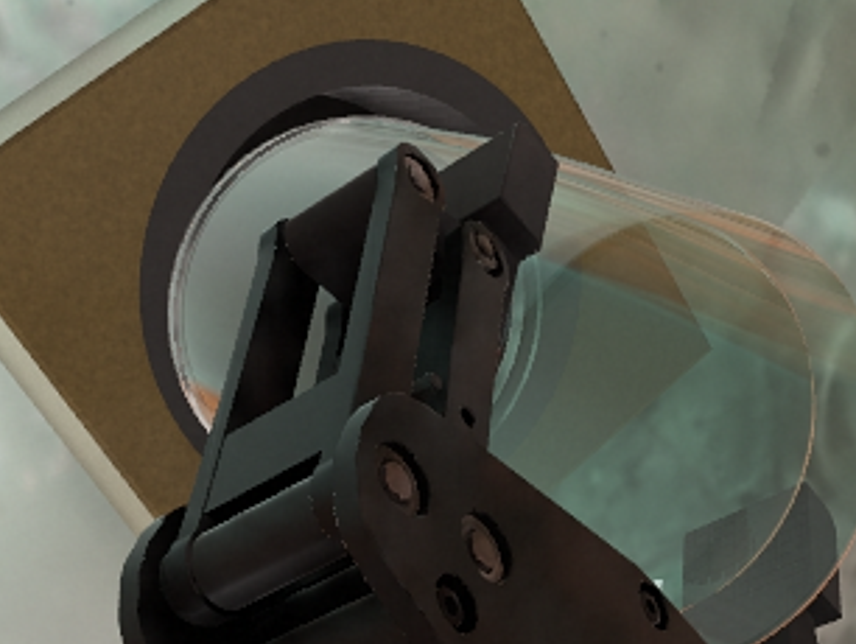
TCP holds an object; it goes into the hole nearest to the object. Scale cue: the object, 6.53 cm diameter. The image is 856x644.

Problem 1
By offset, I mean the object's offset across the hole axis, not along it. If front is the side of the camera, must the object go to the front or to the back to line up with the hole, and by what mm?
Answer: To the back, 8.5 mm.
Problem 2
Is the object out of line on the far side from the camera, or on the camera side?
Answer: On the camera side, 8.5 mm.
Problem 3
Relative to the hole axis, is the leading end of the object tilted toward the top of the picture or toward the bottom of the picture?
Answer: Up
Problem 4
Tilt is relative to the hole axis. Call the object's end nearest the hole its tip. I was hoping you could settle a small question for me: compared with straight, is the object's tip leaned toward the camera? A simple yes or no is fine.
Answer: No
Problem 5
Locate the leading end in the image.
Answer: x=352, y=309
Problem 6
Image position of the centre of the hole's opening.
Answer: x=375, y=287
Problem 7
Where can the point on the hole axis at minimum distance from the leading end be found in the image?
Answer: x=401, y=292
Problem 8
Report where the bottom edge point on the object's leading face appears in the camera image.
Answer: x=313, y=490
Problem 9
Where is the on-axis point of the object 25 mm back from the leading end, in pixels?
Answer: x=405, y=331
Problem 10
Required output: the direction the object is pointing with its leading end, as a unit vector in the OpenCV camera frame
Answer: [-0.38, -0.20, 0.90]
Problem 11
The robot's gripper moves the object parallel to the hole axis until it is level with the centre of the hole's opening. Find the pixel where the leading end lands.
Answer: x=328, y=303
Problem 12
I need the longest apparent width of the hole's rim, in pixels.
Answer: 397
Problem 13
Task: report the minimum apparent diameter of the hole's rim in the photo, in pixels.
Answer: 357
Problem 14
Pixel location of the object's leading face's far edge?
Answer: x=516, y=341
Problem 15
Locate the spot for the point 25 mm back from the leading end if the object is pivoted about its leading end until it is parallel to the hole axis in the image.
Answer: x=416, y=322
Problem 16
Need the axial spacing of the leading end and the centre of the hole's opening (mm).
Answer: 10.6
